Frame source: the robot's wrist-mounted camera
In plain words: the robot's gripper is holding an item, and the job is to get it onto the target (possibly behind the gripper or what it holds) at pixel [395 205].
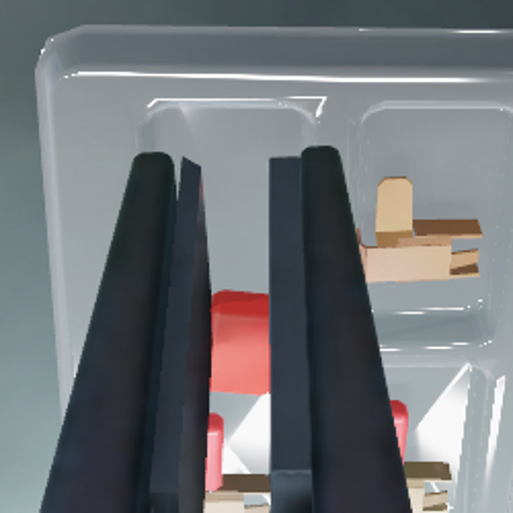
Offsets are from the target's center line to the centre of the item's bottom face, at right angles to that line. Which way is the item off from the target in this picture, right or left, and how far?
Left, 18.8 mm

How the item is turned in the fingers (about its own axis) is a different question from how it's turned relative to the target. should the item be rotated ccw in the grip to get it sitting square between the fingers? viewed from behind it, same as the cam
yes

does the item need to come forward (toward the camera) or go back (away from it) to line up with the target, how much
back, 2.0 mm

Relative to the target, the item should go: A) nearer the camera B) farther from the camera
B

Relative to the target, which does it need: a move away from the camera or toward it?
away
